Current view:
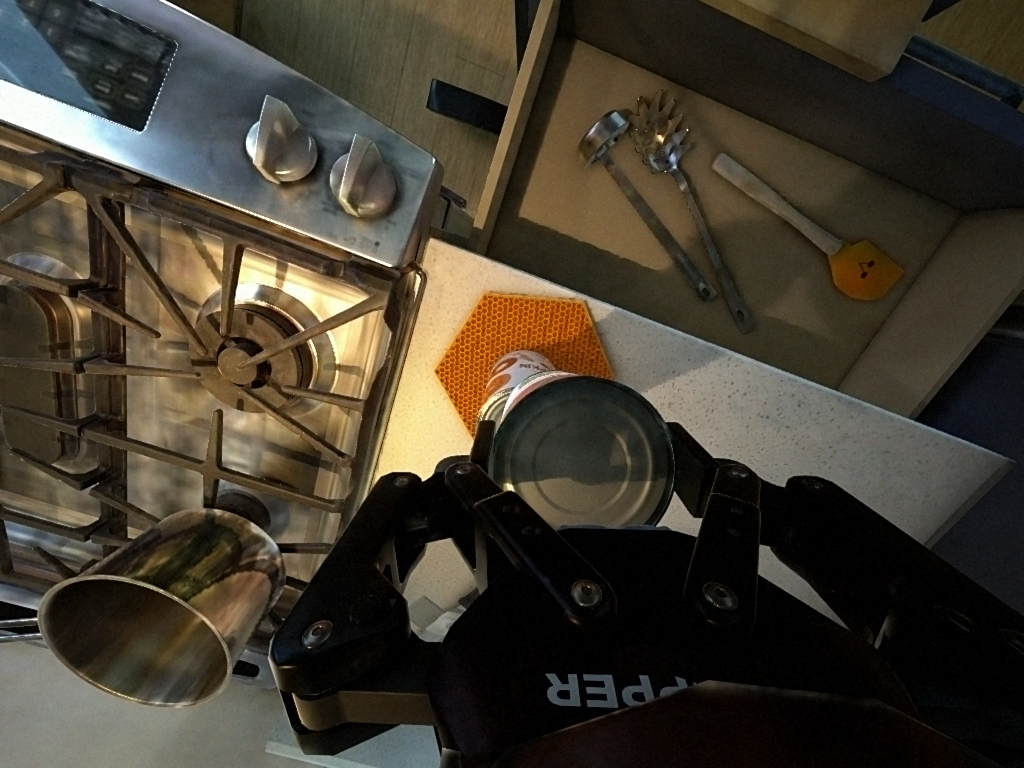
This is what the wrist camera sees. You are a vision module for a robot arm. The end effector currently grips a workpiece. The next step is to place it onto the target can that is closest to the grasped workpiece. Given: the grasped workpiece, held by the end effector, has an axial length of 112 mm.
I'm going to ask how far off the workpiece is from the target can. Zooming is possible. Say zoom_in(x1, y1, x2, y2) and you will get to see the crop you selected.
zoom_in(380, 280, 740, 640)
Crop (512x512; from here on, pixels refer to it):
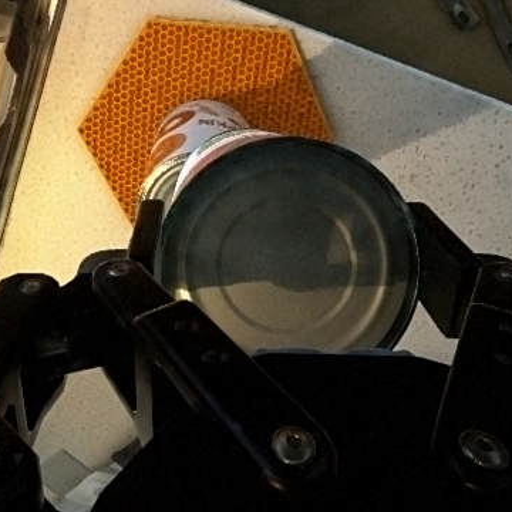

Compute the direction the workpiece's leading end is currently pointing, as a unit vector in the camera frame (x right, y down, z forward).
[0.01, -0.06, 1.00]

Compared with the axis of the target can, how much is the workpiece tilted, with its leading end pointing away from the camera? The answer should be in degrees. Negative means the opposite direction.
15.9

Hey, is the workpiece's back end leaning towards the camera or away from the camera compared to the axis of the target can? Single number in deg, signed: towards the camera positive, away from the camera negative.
15.9

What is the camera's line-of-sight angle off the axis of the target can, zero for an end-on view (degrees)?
27.3

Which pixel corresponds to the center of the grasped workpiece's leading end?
(247, 202)

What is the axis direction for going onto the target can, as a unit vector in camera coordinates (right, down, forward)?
[0.03, -0.34, 0.94]

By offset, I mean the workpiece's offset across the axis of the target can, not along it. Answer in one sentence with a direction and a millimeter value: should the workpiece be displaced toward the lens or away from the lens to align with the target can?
It should be displaced 12.8 mm away from the lens.

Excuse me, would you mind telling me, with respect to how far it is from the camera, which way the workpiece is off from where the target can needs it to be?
Too near the camera

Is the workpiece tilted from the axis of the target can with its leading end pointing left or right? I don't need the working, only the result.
left

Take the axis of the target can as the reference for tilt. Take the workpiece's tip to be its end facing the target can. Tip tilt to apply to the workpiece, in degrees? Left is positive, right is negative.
-2.5°

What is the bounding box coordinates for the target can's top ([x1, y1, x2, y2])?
[134, 152, 273, 276]

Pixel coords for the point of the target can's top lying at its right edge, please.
(273, 212)

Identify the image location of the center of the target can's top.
(203, 217)

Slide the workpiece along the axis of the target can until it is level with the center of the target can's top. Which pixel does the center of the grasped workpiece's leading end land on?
(245, 192)
